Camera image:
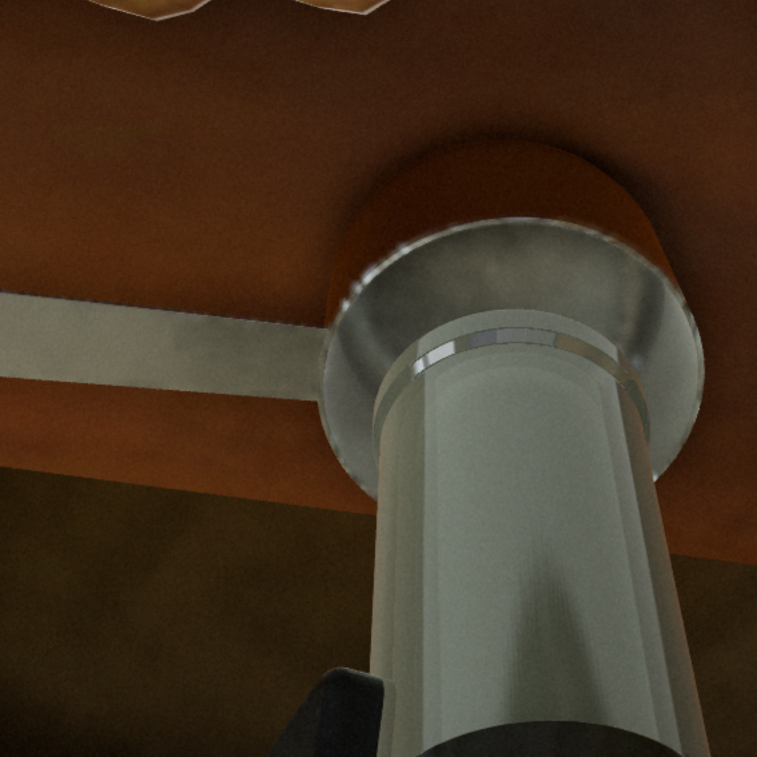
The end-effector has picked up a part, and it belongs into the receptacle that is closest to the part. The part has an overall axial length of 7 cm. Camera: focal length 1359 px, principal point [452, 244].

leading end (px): [509, 419]
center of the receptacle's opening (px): [511, 390]
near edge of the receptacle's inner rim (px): [488, 224]
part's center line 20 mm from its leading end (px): [518, 537]
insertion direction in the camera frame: [-0.04, -0.47, 0.88]
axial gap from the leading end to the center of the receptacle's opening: 23 mm
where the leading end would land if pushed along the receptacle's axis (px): [496, 321]
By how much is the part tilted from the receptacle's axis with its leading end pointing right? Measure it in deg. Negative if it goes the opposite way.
2
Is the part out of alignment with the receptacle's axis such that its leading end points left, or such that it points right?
right
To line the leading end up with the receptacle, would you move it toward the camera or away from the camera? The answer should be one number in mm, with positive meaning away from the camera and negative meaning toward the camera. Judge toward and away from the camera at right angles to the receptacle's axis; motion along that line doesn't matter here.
12
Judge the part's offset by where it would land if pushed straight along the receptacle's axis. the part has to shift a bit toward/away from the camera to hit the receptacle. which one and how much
away, 12 mm
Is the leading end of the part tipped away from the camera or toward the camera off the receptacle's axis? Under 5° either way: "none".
none
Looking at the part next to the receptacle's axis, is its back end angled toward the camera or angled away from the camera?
away
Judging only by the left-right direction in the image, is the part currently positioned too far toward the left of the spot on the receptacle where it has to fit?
Yes
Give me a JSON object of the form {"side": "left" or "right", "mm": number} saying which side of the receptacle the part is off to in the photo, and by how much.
{"side": "left", "mm": 1}
